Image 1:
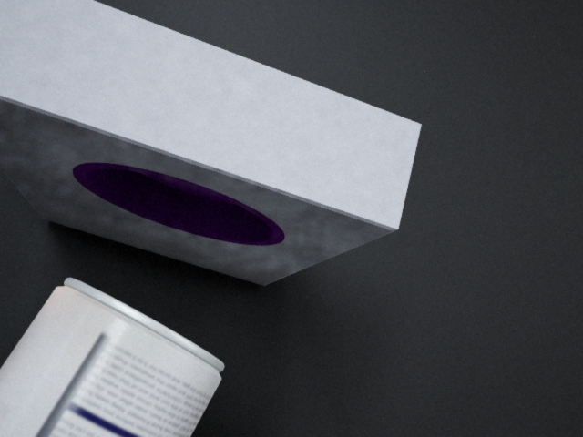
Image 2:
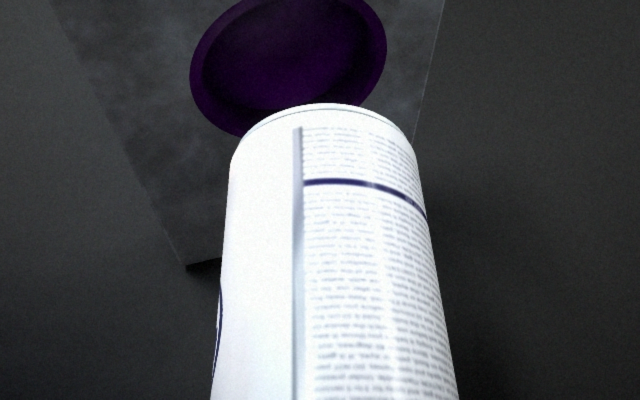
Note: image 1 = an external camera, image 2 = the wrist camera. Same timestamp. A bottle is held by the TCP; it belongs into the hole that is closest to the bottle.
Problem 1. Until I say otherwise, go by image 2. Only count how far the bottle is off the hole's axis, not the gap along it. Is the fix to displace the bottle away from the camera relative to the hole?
No
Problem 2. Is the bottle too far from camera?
Yes
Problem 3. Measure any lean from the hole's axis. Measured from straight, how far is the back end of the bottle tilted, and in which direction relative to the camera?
4°, toward the camera
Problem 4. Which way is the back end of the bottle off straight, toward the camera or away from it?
Toward the camera, by 4°.
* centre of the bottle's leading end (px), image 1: (147, 322)
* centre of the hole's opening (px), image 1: (181, 209)
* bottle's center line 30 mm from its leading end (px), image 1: (95, 408)
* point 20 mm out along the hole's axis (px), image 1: (162, 266)
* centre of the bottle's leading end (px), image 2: (323, 165)
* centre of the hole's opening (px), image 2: (291, 74)
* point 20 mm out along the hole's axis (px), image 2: (305, 114)
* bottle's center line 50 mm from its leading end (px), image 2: (329, 308)
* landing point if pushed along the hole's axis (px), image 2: (295, 86)
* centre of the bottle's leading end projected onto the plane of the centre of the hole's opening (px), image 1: (183, 214)
